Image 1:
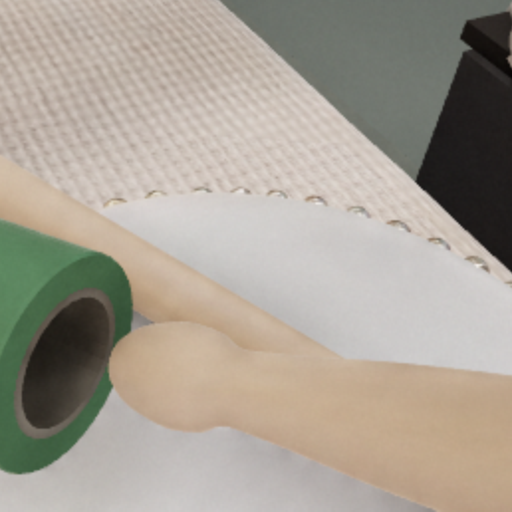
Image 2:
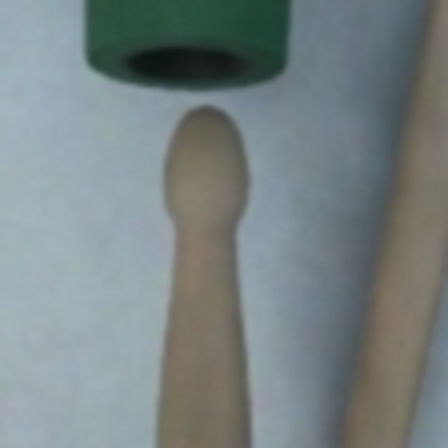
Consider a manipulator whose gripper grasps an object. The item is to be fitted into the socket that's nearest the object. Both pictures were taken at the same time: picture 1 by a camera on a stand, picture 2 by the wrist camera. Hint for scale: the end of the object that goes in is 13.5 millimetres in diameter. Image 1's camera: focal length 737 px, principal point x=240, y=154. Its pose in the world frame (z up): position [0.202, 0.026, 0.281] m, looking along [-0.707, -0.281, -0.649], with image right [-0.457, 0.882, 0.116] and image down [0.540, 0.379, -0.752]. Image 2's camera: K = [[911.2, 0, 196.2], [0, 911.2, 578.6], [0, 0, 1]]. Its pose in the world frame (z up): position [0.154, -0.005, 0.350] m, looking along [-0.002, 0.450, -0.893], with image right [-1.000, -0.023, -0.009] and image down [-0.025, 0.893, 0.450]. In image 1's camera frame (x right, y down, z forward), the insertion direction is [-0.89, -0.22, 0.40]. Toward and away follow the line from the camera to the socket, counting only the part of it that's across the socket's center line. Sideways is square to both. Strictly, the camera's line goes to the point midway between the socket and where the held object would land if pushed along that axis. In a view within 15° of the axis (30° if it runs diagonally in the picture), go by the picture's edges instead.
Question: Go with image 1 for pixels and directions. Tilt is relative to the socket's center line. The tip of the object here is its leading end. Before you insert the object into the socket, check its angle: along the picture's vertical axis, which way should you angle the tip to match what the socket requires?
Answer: Up
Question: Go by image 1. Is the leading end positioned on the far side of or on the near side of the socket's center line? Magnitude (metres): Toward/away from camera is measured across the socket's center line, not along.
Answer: Far side, 0.0017 m
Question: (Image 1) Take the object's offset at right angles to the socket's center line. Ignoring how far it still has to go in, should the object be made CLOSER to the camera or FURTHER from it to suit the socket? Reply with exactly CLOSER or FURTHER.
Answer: CLOSER
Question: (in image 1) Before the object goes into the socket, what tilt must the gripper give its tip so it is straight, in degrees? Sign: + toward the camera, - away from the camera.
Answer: +10°
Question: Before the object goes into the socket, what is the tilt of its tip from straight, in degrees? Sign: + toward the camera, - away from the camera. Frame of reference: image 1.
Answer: -10°
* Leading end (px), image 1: x=119, y=360
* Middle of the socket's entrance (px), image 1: x=69, y=362
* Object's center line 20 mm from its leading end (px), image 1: x=246, y=390
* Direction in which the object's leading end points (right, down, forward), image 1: [-0.86, -0.05, 0.50]
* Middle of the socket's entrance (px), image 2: x=186, y=65
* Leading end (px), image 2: x=206, y=110
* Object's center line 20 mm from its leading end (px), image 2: x=205, y=243
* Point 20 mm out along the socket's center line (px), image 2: x=183, y=207
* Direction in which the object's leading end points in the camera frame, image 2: [0.01, -1.00, -0.06]
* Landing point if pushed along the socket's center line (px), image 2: x=207, y=66
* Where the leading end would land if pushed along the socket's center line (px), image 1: x=83, y=345
